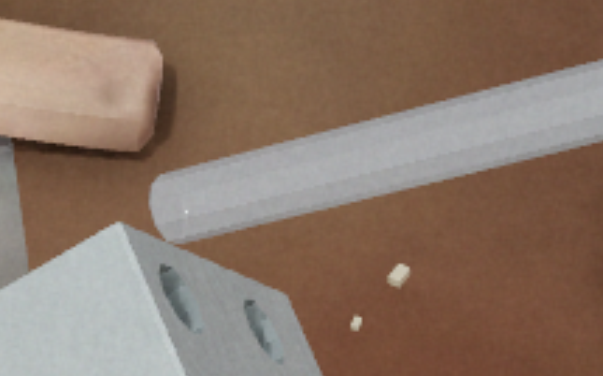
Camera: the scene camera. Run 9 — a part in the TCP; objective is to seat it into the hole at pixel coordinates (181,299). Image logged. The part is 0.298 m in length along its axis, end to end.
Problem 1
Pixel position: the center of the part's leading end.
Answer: (166, 210)
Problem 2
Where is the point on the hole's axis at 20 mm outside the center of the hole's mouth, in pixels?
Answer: (355, 200)
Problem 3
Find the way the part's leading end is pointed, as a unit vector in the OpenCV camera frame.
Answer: [-0.88, 0.18, 0.44]
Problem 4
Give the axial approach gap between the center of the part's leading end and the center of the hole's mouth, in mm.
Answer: 1
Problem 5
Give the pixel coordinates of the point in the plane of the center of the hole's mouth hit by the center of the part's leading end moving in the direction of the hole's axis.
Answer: (156, 216)
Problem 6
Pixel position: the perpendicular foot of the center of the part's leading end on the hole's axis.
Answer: (192, 293)
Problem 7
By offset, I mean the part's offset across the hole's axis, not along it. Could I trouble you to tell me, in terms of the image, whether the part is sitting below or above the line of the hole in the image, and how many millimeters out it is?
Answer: Above, 8 mm
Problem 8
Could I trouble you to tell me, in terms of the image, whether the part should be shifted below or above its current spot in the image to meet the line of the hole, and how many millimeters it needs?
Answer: Below, 8 mm
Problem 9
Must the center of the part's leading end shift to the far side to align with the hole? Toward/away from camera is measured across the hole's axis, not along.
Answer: No
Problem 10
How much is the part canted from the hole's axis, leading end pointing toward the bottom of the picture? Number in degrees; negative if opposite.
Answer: -14.2
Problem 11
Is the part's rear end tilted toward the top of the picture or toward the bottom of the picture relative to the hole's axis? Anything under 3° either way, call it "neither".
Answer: Down
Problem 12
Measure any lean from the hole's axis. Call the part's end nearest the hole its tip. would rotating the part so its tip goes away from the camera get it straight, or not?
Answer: no
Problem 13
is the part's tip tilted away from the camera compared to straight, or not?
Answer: yes
